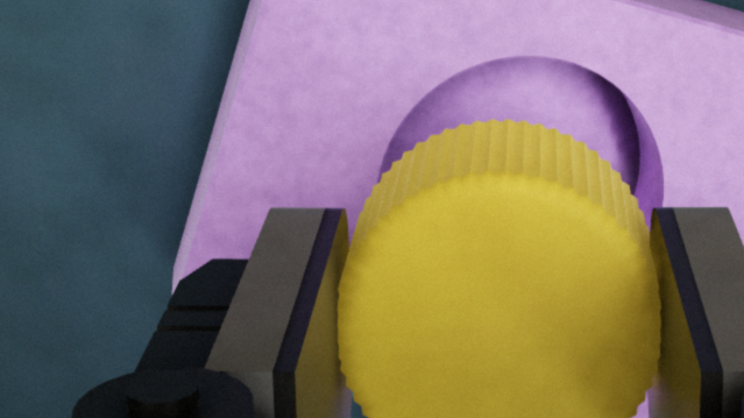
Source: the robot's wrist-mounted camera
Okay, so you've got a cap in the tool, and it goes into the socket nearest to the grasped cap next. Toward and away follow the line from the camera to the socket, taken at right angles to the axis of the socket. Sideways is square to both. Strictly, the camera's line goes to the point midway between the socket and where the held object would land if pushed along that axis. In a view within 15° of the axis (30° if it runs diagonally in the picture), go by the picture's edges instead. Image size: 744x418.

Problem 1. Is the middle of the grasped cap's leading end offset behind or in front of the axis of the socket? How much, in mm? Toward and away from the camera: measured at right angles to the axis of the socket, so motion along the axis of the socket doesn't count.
In front, 3.2 mm
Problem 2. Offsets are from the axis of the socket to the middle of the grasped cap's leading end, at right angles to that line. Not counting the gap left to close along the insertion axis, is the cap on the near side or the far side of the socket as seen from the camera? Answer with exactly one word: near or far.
near
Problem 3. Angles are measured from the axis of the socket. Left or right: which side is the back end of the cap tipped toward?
Left
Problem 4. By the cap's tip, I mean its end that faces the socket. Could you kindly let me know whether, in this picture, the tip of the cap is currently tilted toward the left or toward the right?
The tip is tilted toward the right.
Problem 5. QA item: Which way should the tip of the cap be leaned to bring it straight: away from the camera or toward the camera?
The tip should be leaned 6° toward the camera.
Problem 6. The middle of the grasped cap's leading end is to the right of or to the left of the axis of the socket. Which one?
Left
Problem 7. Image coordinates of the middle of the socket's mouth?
(521, 197)
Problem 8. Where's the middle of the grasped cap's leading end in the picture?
(501, 263)
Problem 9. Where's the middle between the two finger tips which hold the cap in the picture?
(498, 334)
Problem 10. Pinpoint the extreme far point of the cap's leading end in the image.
(562, 392)
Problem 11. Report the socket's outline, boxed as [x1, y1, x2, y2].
[375, 56, 663, 333]
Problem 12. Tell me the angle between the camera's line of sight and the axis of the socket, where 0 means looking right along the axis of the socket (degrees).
22°
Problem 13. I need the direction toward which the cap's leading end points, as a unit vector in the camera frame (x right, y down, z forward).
[0.03, -0.21, 0.98]
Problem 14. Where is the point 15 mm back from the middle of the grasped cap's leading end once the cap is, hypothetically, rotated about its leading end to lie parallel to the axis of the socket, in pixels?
(528, 324)
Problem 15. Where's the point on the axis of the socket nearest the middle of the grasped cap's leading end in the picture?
(559, 268)
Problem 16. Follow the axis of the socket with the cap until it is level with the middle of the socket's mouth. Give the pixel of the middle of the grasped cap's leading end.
(470, 192)
